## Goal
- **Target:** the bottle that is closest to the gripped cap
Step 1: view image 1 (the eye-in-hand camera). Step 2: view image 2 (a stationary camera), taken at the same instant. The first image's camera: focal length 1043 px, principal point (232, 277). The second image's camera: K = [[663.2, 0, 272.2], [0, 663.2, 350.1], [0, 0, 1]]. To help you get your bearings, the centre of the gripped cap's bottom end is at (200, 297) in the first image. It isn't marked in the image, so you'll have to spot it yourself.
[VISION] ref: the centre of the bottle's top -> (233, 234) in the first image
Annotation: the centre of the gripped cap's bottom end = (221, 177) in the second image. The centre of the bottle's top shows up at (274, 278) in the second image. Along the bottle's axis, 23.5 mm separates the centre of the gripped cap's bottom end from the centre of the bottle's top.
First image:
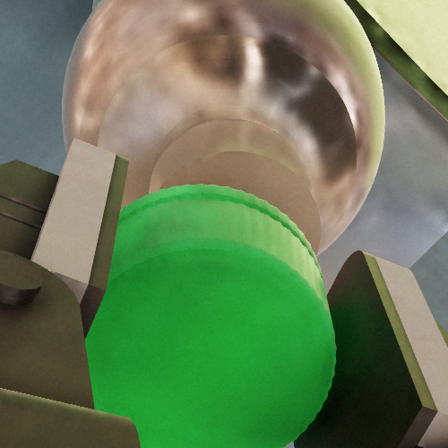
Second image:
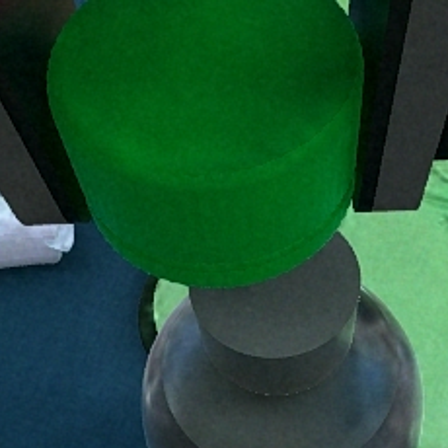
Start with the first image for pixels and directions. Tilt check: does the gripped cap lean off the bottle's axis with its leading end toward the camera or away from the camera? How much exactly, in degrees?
Away, 0.7°
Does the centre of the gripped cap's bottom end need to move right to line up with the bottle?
Yes
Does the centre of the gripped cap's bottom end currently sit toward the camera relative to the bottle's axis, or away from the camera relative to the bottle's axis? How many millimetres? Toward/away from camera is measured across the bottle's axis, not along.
Toward, 2.1 mm
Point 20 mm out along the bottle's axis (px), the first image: (238, 297)
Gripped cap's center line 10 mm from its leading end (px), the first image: (201, 336)
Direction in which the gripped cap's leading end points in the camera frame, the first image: [-0.05, -0.43, 0.90]
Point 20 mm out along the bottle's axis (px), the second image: (268, 193)
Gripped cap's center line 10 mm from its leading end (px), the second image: (211, 112)
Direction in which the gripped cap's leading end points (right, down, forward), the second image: [0.03, 0.43, 0.90]
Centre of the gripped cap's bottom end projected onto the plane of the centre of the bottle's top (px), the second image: (238, 281)
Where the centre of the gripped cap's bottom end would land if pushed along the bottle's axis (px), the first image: (199, 222)
